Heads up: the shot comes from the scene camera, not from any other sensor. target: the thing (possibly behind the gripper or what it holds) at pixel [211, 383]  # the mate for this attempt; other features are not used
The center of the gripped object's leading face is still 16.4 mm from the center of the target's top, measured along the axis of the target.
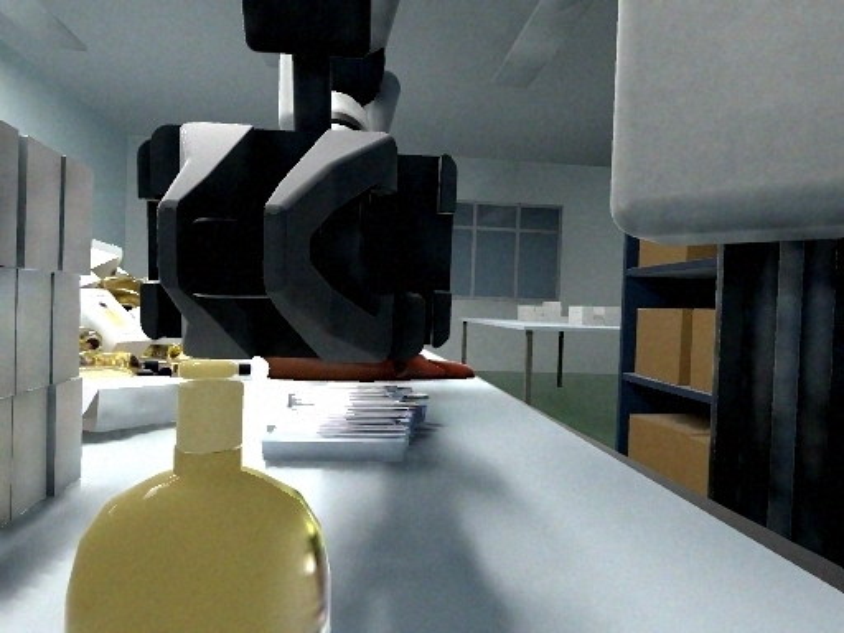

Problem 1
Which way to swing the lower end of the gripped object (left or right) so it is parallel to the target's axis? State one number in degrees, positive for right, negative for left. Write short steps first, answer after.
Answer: Lower end at (234, 295)
10 mm back along its center line: (234, 242)
If it were straight, that would be at (235, 243)
The difference has a component of 1.3 px left
At about 5.59 px/mm, that's 1.3 / 5.59 = 0.2 mm
Its rear end leans asin(0.2 / 10) = 1° that way, so its lower end points right
Answer: -1
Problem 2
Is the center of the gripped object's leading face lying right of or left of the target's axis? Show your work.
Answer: Lower end at (234, 295), target at (211, 383)
Gap along the axis ≈ 16.4 mm
Pushed straight on, it lands at (231, 381)
Its miss has a component of 20.1 px right
Scale that way ≈ 5.66 px/mm
Offset = 20.1 / 5.66 = 3.6 mm
Answer: Right
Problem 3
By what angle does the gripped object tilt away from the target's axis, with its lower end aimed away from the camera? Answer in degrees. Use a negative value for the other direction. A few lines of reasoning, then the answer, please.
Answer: If it were straight, the gripped object would be seen about 90° from end-on
It's seen about 86° from end-on
Its rear end leans 90 - 86 = 4° toward the camera, so its lower end points away from the camera
Answer: +4
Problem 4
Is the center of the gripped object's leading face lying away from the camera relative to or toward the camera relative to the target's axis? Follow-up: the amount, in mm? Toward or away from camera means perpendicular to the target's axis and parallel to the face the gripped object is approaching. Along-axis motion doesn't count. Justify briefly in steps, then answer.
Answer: Lower end at (234, 295), target at (211, 383)
Gap along the axis ≈ 16.4 mm
Pushed straight on, it lands at (231, 381)
Its miss has a component of 1.5 px away from the camera
Scale that way ≈ 0.74 px/mm
Offset = 1.5 / 0.74 = 2.0 mm
Answer: 2.0 mm away
